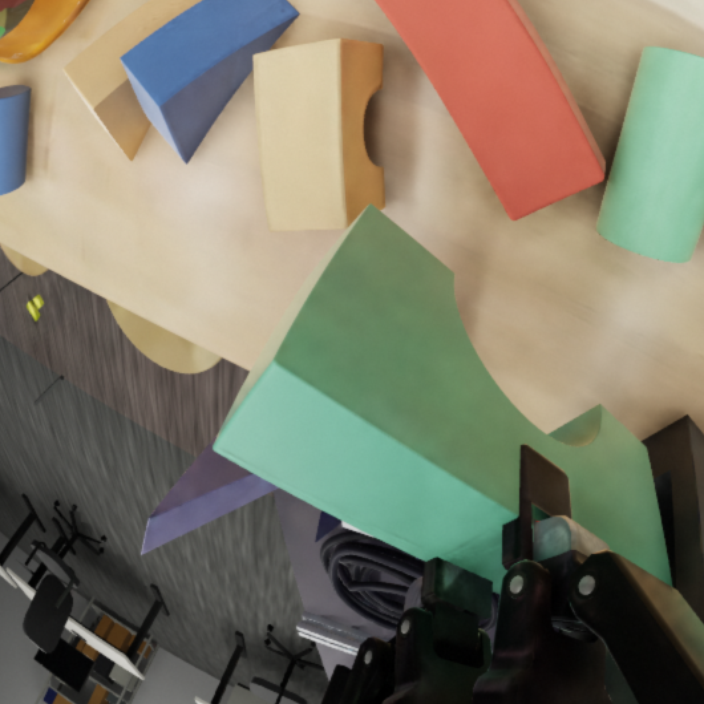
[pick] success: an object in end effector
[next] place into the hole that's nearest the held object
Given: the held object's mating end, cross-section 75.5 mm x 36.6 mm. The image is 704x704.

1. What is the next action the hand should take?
Tilt the object's rear end 5° toward the top of the picture and 14° further from the camera, pivoting on its leading end. Then guide it straight in.
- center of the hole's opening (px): (637, 548)
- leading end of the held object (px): (623, 535)
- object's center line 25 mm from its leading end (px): (589, 512)
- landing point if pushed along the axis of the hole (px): (637, 548)
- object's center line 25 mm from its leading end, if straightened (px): (585, 501)
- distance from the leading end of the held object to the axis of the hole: 0.0003 m
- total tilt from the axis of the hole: 14°
